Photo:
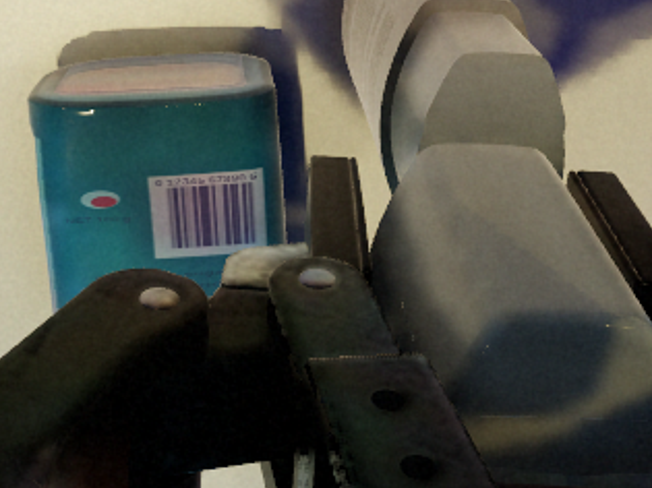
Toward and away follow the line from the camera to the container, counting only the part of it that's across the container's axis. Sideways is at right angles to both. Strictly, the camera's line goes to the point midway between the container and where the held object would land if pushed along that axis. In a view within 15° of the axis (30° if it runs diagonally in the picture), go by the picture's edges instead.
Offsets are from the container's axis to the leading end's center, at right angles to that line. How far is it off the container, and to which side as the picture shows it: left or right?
11.3 mm to the left

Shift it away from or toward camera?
Toward

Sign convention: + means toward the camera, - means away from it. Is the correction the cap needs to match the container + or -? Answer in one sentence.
The correction is +.

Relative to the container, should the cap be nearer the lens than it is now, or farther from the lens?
Nearer
